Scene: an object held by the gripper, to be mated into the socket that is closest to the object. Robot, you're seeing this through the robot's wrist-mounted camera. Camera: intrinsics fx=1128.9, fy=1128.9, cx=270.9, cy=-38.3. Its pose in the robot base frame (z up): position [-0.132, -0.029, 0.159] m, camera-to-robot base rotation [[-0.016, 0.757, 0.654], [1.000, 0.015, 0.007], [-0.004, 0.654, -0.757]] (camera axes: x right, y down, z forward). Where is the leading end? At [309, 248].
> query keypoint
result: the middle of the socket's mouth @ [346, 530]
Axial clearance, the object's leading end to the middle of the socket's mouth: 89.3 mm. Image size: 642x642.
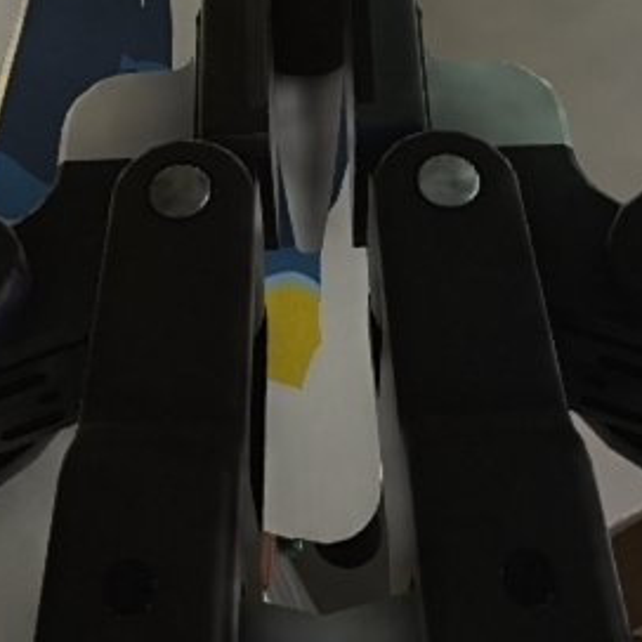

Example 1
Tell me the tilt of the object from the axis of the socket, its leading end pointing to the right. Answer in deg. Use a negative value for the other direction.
+3
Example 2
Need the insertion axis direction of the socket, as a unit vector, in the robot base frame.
[1.00, 0.03, 0.00]
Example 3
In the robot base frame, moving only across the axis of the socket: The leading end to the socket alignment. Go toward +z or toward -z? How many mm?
3.4 mm -z
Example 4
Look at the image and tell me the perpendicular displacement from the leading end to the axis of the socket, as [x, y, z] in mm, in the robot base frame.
[-0.2, 7.1, -3.4]
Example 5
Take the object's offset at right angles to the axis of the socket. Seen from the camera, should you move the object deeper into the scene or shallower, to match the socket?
Deeper
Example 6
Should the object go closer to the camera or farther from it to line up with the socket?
Farther
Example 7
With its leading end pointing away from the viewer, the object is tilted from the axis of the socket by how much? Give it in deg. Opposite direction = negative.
-23
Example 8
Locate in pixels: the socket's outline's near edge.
[345, 568]
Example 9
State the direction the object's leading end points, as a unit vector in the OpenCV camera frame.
[0.03, 0.95, 0.30]
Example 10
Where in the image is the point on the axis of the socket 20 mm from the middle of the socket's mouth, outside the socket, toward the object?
[349, 479]
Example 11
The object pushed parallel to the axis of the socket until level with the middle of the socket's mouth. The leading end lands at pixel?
[306, 551]
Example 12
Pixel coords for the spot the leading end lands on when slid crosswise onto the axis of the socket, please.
[366, 225]
